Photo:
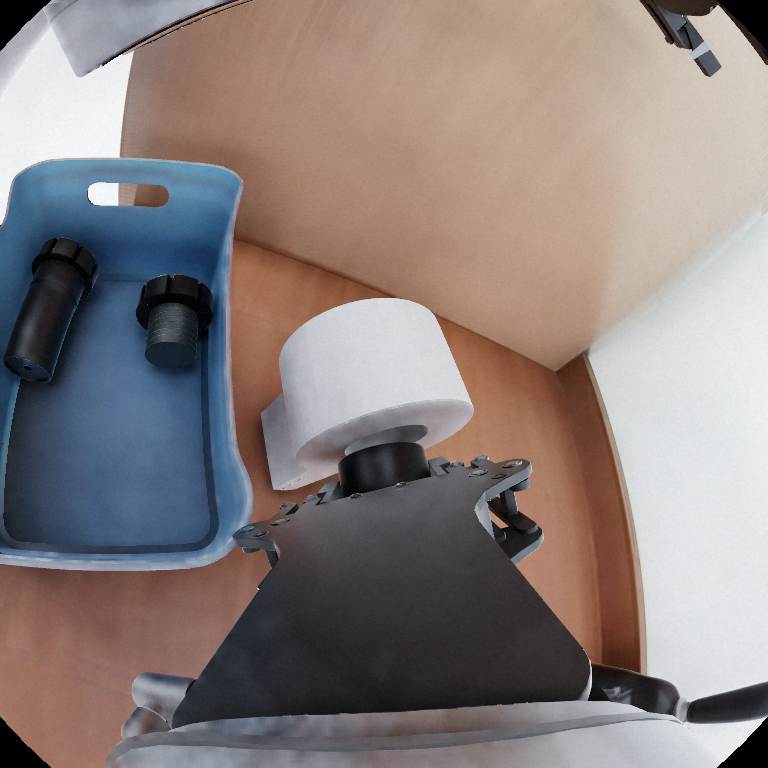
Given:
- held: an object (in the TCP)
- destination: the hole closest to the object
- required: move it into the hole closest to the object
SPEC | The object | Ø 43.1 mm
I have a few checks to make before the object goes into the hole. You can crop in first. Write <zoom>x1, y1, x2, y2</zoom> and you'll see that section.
<zoom>250, 350, 440, 540</zoom>
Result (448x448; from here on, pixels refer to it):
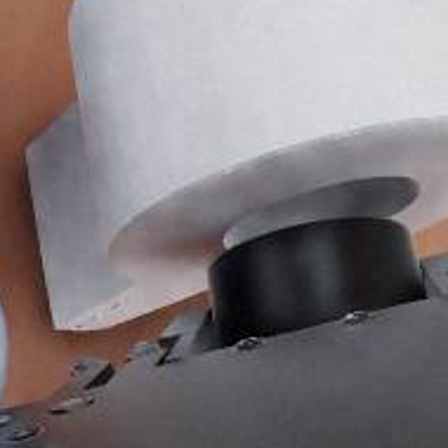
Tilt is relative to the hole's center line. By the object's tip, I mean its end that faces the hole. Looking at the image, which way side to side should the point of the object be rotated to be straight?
Left
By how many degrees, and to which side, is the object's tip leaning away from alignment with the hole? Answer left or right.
3.6 degrees, right
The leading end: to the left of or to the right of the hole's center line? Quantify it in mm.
5.1 mm left
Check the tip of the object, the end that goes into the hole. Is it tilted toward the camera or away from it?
Away from it
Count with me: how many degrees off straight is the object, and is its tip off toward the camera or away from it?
3.9 degrees, away from the camera.
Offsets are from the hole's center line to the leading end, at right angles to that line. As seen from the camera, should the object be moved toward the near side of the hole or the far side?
far
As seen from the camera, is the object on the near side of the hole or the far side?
near
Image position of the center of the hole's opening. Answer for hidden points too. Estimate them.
(323, 218)
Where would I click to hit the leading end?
(308, 255)
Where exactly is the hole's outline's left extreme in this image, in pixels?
(224, 246)
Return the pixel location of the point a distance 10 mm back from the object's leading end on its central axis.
(318, 301)
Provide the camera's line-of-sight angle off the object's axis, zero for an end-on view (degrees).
73.1
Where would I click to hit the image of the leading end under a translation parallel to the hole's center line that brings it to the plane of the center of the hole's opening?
(298, 220)
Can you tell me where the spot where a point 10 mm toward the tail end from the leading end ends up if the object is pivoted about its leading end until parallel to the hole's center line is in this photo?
(321, 300)
